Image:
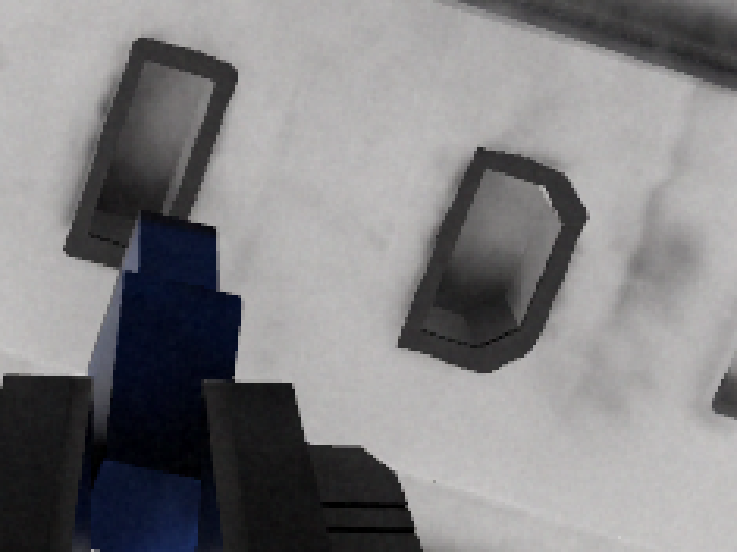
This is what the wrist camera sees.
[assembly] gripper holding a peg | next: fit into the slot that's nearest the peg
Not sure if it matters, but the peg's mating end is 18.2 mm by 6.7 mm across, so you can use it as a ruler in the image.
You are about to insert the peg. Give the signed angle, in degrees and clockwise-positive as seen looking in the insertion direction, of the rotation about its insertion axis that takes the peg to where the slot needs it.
+3°
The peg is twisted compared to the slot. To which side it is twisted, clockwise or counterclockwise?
Counterclockwise
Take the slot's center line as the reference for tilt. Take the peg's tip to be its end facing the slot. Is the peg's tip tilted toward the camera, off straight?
Yes.
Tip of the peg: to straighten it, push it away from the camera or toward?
Away
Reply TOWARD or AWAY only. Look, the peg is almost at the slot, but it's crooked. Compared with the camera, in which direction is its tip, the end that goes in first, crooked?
TOWARD
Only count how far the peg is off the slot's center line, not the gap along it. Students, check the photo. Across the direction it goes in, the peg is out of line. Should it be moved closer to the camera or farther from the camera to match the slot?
Closer
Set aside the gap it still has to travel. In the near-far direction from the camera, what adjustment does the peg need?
Move it nearer the camera.
